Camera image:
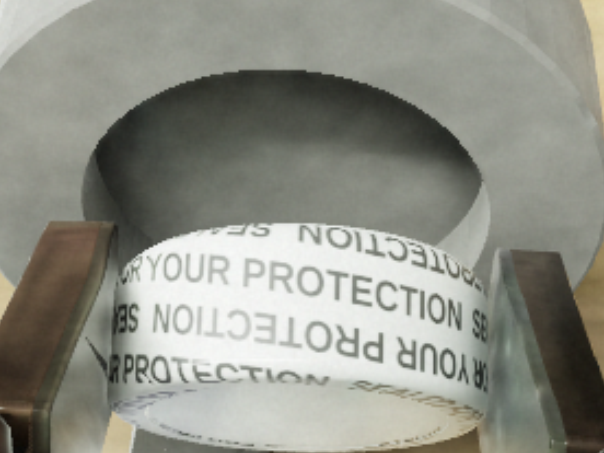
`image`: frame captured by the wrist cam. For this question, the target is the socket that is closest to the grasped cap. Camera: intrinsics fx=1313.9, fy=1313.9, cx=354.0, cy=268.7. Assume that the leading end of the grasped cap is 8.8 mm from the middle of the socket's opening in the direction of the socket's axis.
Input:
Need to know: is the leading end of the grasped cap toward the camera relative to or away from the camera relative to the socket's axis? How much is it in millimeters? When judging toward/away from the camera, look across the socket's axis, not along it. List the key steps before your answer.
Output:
Leading end at (302, 280), socket at (286, 221)
Gap along the axis ≈ 8.8 mm
Pushed straight in, it lands at (306, 219)
Its miss has a component of 3.3 px toward the camera
Scale that way ≈ 5.89 px/mm
Offset = 3.3 / 5.89 = 0.6 mm
=> Toward, 0.6 mm

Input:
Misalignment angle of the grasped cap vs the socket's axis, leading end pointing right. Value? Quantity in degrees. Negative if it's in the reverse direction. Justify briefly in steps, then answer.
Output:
Leading end at (302, 280)
10 mm back along its center line: (299, 370)
If it were straight, that would be at (297, 356)
The difference has a component of 2.9 px right
At about 9.59 px/mm, that's 2.9 / 9.59 = 0.3 mm
Its rear end leans asin(0.3 / 10) = 2° that way, so its leading end points left
=> -2

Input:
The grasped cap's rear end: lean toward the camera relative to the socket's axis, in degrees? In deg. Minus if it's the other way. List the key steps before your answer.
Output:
If it were straight, the grasped cap would be seen about 51° from end-on
It's seen about 72° from end-on
Its rear end leans 72 - 51 = 21° away from the camera, so its leading end points toward the camera
=> -21

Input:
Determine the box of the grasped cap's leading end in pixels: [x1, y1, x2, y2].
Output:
[120, 217, 483, 329]

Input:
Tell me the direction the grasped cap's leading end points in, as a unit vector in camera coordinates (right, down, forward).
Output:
[0.02, -0.95, 0.32]

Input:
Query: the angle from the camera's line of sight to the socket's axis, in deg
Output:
49°
